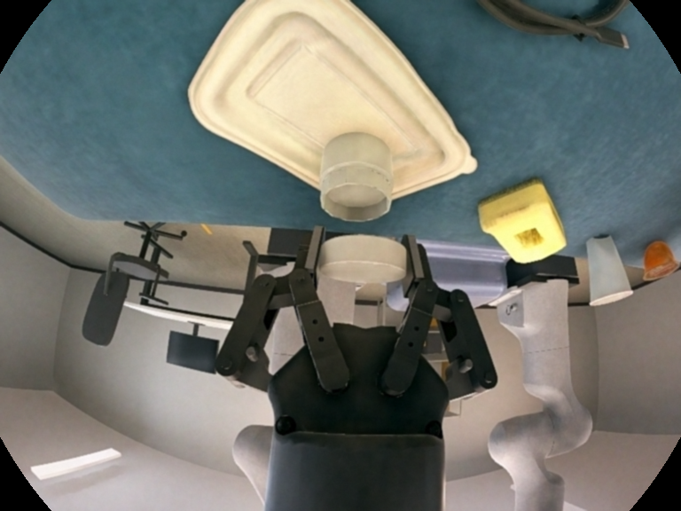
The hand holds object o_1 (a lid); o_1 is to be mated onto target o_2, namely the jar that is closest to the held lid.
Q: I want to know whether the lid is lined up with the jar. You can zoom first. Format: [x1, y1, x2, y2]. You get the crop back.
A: [270, 150, 420, 300]
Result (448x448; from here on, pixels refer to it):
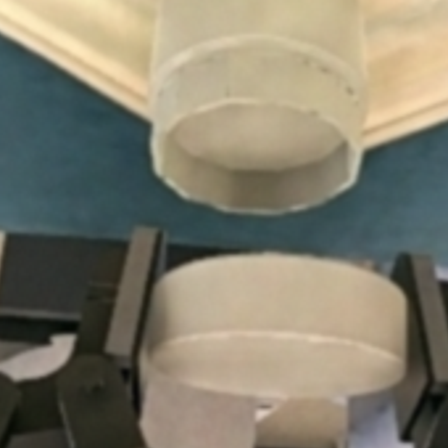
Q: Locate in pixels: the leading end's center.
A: (280, 299)
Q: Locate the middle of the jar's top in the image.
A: (256, 162)
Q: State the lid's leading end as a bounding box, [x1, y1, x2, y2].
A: [155, 251, 405, 334]
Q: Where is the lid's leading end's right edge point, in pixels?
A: (404, 306)
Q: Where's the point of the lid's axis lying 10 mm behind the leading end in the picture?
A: (278, 344)
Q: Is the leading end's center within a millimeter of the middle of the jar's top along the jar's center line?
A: No
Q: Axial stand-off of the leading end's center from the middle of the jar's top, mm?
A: 30 mm
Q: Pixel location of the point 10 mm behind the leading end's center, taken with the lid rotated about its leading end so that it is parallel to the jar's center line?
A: (279, 343)
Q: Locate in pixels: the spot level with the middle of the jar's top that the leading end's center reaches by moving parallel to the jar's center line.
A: (283, 179)
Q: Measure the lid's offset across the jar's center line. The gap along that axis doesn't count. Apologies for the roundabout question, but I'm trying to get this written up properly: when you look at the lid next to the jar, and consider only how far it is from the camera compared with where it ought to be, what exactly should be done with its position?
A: Move it closer to the camera
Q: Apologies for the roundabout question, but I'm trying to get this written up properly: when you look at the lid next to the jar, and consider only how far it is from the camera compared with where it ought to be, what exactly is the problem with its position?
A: It's too far from the camera
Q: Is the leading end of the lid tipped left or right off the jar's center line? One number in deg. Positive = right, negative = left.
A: 1.0
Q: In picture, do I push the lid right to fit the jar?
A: No
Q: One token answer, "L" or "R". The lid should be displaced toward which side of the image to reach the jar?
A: L
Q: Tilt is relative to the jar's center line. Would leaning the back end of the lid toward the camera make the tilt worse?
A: No
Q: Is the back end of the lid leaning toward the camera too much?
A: No
